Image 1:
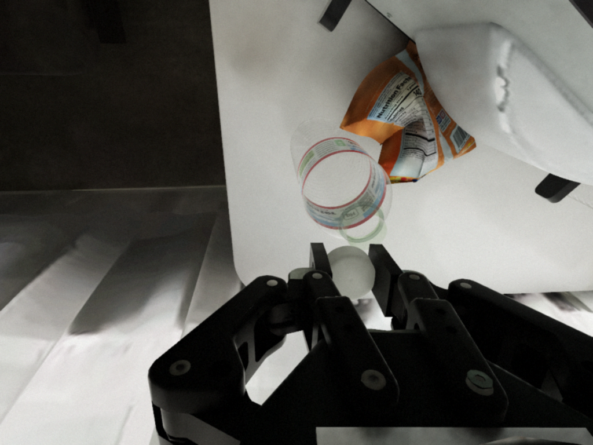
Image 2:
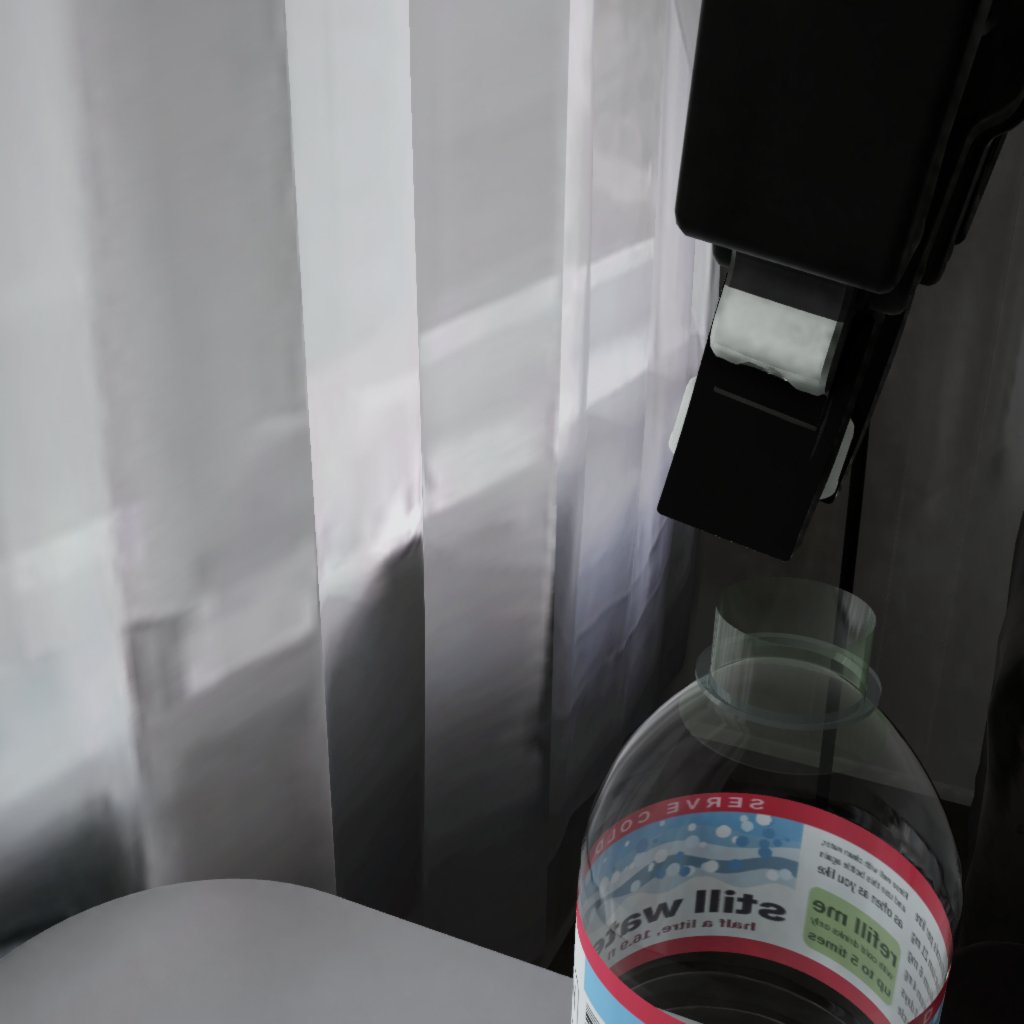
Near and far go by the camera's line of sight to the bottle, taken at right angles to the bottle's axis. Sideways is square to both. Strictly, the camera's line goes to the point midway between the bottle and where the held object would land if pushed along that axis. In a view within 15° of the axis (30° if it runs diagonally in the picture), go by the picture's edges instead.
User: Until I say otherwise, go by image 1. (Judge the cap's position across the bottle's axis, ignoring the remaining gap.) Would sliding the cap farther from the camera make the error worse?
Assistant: Yes

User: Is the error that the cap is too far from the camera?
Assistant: Yes

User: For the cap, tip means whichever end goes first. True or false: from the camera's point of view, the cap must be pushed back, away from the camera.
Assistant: False

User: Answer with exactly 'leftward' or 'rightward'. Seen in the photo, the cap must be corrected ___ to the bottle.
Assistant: rightward

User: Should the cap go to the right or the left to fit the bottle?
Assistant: It should go to the right.

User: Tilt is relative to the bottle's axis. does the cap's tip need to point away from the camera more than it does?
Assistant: no
